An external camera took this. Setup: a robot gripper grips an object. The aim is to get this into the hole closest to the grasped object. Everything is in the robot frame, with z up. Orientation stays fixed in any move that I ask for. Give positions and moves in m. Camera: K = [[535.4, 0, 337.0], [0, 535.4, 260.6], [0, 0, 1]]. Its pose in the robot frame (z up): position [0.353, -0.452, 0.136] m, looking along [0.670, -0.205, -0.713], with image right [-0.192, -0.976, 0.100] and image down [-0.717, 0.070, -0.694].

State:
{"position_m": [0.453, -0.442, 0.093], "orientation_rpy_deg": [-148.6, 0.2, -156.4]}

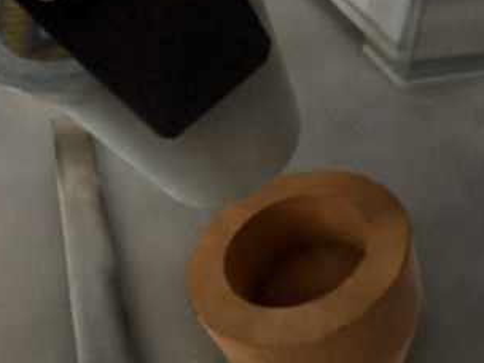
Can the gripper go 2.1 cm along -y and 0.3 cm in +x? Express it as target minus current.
[0.003, -0.021, 0.000]
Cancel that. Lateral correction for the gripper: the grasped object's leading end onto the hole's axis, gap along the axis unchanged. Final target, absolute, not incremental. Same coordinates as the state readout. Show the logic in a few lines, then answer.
Now at [0.453, -0.442, 0.093]
Move by [-0.004, -0.004, 0.002]
x: 0.453 - 0.004 = 0.449
y: -0.442 - 0.004 = -0.446
z: 0.093 + 0.002 = 0.095
So: [0.449, -0.446, 0.095]
